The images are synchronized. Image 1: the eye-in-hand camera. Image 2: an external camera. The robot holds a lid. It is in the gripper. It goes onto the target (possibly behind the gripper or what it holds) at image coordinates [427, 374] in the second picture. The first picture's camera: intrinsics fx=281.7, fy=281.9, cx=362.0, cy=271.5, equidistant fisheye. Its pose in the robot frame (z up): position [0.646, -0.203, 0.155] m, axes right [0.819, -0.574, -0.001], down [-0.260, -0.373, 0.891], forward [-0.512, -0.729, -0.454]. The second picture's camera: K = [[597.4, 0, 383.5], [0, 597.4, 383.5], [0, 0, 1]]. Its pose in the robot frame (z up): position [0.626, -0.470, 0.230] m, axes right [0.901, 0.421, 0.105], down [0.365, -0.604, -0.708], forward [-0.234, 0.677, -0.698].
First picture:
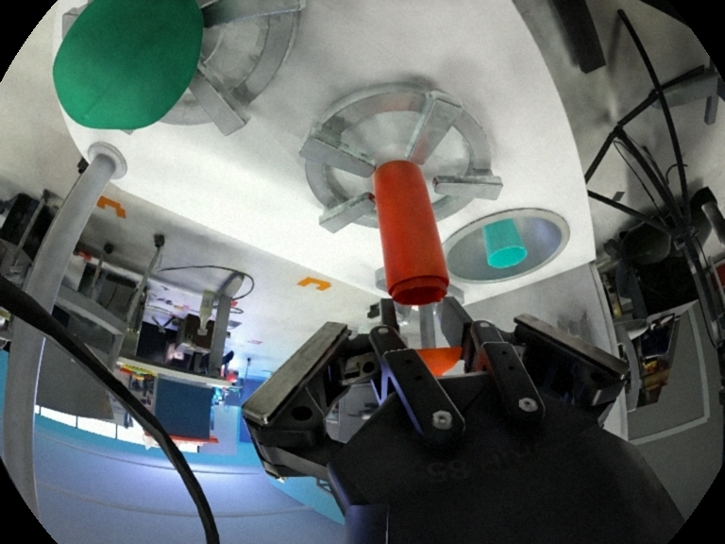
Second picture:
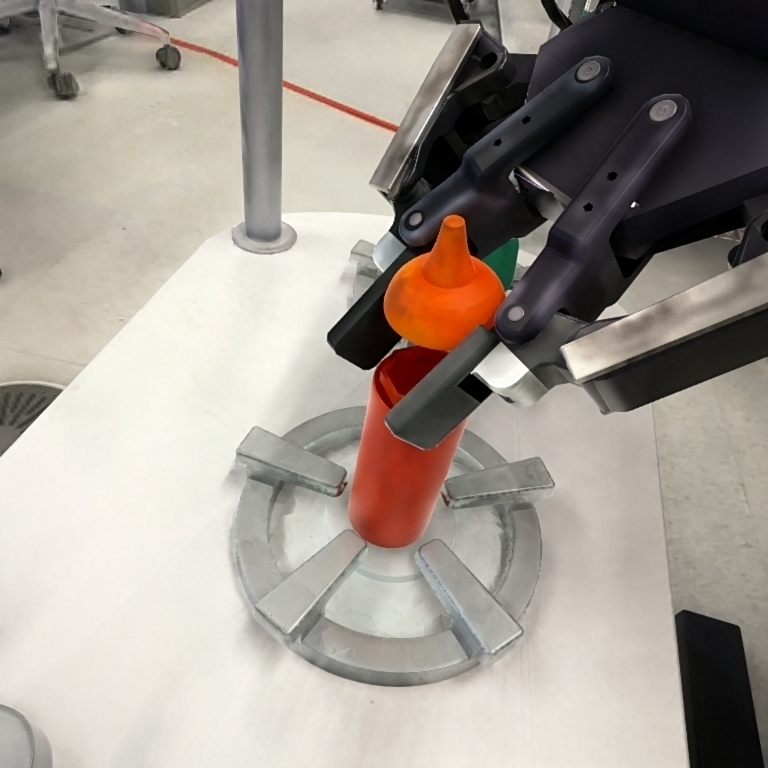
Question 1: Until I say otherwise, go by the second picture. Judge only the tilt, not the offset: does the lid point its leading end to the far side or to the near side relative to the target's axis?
far side

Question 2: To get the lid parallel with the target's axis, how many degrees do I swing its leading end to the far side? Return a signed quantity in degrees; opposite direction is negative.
-5

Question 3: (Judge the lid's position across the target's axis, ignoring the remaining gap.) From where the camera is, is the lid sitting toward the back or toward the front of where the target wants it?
front

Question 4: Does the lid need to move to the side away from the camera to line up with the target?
Yes

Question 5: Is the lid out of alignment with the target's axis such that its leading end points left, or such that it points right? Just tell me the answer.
right

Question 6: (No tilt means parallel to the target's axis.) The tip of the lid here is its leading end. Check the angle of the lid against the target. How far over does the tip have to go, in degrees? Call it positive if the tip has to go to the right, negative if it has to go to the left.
-7°

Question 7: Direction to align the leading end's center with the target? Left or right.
left

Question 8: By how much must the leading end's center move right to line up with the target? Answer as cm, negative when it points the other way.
-0.10
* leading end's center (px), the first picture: (426, 349)
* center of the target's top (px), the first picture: (419, 296)
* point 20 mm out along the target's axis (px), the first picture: (422, 333)
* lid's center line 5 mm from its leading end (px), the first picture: (427, 359)
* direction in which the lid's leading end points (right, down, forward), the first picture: [0.01, -0.95, 0.32]
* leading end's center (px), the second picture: (445, 307)
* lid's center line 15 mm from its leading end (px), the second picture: (448, 264)
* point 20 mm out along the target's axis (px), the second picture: (437, 326)
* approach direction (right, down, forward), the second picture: [-0.11, 0.71, 0.70]
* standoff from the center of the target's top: 2.84 cm
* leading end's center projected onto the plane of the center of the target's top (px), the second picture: (429, 378)
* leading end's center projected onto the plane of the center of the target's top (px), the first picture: (422, 296)

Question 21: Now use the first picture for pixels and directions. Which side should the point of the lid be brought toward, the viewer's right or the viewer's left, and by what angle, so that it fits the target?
The viewer's left, 2°

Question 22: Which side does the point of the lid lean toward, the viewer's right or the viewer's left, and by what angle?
The viewer's right, 2°
